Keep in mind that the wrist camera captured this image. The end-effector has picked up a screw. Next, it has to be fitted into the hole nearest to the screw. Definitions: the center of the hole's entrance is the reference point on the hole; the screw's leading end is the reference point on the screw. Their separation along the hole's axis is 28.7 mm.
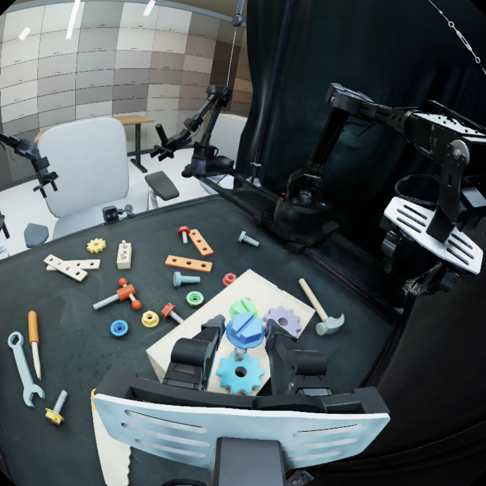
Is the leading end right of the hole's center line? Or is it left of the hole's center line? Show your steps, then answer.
Leading end at (238, 357), hole at (240, 371)
Gap along the axis ≈ 28.7 mm
Pushed straight in, it lands at (234, 367)
Its miss has a component of 7.2 px left
Scale that way ≈ 0.91 px/mm
Offset = 7.2 / 0.91 = 7.9 mm
=> left
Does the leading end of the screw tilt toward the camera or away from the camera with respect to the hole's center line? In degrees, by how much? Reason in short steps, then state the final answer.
Leading end at (238, 357)
50 mm back along its center line: (246, 330)
If it were straight, that would be at (247, 333)
The difference has a component of 2.9 px away from the camera
At about 1.0 px/mm, that's 2.9 / 1.0 = 2.9 mm
Its tail end leans asin(2.9 / 50) = 3° that way, so its leading end points toward the camera
=> toward, 3°
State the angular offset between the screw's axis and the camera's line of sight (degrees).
29°
